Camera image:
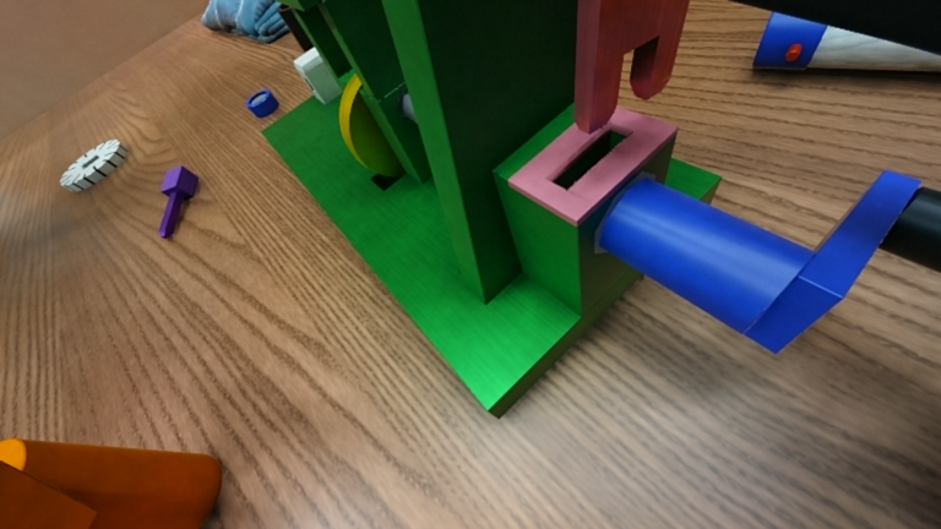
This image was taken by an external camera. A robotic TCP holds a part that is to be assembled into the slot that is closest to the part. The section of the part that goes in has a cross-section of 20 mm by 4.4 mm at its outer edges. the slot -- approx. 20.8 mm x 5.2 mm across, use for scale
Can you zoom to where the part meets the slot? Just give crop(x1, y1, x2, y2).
crop(450, 0, 730, 280)
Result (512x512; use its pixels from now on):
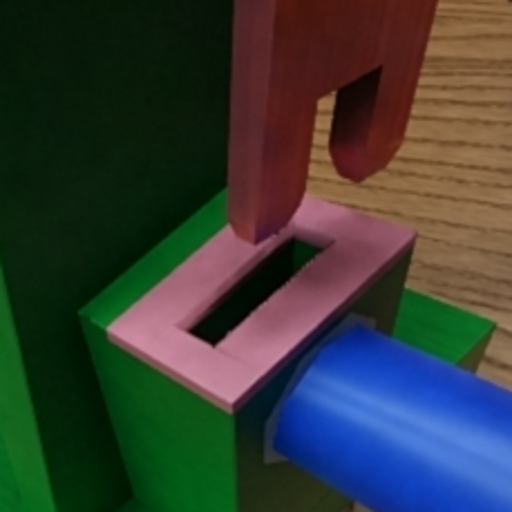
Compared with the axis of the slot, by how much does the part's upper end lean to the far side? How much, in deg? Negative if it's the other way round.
6
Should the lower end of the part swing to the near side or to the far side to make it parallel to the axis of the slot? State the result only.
Far side
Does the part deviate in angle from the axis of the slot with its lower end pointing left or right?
Left
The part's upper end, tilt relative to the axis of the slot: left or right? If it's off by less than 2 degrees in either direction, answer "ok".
Right
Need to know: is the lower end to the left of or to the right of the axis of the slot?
Right
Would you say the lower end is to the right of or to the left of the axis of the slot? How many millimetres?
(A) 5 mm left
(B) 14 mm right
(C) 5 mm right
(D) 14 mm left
C
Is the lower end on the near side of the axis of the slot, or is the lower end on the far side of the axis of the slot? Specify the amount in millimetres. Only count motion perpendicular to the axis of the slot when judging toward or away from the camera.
Near side, 1 mm
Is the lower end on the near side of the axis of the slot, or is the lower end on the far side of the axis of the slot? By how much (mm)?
Near side, 1 mm
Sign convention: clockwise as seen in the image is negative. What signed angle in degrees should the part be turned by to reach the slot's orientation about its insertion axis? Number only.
6
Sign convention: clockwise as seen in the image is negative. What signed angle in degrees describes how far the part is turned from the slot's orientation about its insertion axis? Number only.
-6
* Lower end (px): (311, 202)
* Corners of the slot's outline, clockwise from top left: (179, 324), (294, 223), (333, 237), (215, 344)
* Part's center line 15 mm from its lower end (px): (337, 34)
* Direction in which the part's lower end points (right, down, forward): [0.20, 0.60, 0.77]
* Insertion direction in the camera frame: [0.28, 0.52, 0.80]
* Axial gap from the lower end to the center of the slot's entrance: 11 mm
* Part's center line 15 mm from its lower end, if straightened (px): (325, 44)
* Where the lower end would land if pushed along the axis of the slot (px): (305, 282)
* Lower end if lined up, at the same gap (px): (256, 204)
